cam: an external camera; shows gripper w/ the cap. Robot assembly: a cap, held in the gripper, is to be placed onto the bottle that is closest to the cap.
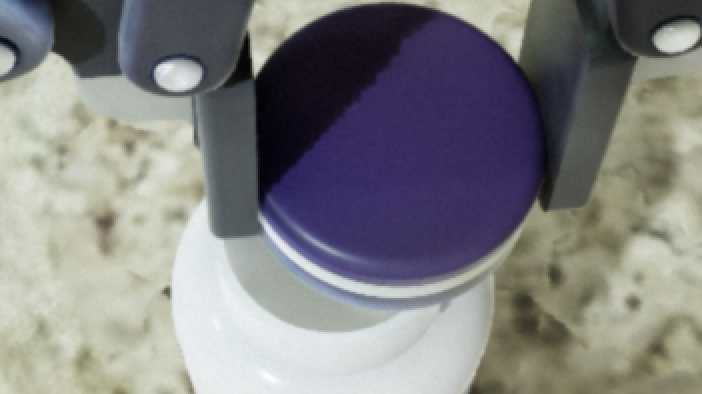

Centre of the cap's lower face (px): [387, 173]
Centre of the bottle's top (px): [333, 224]
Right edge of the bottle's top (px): [456, 233]
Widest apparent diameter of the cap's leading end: 286 px
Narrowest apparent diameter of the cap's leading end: 259 px
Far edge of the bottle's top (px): [341, 115]
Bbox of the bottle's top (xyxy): [211, 116, 455, 344]
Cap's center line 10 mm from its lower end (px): [392, 142]
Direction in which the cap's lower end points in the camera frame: [-0.02, 0.51, 0.86]
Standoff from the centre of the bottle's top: 3.3 mm
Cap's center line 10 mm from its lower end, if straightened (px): [390, 141]
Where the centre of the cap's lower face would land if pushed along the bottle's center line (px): [386, 183]
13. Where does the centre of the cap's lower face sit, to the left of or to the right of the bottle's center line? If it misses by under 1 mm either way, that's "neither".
Right
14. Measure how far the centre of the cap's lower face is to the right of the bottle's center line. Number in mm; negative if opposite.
7.0
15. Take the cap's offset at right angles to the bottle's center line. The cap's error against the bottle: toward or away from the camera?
Away
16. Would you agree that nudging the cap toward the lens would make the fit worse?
No
